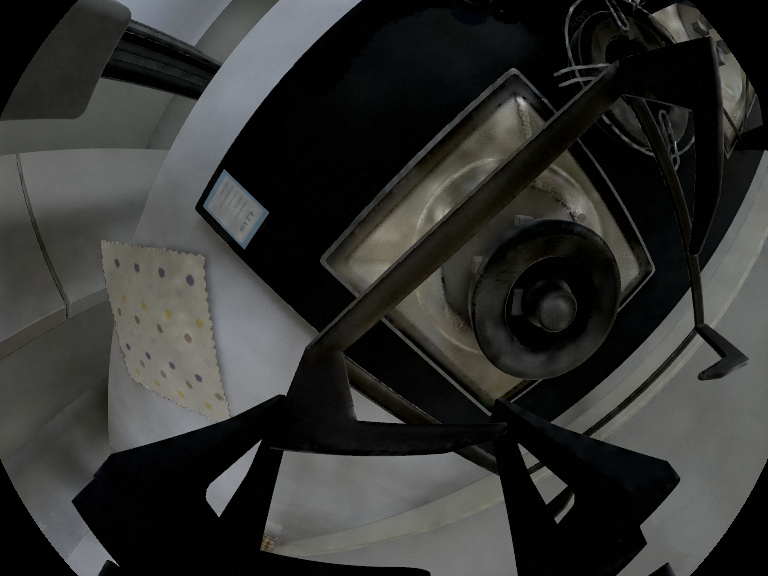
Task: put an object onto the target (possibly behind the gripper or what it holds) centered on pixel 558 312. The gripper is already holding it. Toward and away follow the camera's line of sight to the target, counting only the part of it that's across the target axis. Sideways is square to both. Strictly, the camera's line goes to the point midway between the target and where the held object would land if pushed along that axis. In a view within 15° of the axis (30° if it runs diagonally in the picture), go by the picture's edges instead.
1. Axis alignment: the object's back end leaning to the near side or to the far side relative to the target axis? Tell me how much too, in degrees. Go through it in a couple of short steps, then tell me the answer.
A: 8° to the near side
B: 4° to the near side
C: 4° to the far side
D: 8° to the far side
If it were straight, the object would be seen about 43° from end-on
It's seen about 51° from end-on
Its back end leans 51 - 43 = 8° to the far side, so its leading end points to the near side
=> D

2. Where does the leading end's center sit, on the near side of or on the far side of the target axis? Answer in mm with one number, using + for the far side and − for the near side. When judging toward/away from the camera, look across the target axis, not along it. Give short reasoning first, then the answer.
Leading end at (583, 341), target at (558, 312)
Gap along the axis ≈ 40.8 mm
Pushed straight on, it lands at (557, 314)
Its miss has a component of 0.1 px to the near side
Scale that way ≈ 1.12 px/mm
Offset = 0.1 / 1.12 = 0.1 mm
=> -0.1

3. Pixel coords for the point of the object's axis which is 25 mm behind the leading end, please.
(606, 367)

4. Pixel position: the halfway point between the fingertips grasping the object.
(390, 413)

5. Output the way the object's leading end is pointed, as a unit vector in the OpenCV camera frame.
[0.01, -0.40, 0.92]

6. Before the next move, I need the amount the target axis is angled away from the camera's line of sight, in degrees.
35

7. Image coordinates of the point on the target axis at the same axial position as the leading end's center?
(585, 339)
